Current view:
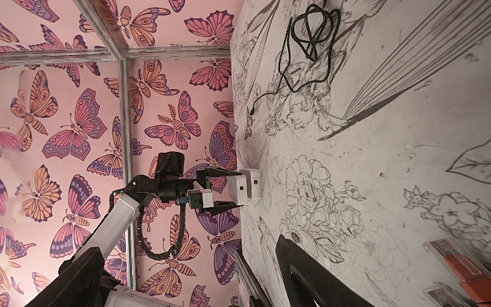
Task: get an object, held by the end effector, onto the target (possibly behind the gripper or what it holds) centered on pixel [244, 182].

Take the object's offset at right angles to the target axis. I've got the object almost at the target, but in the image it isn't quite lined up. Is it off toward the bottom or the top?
bottom
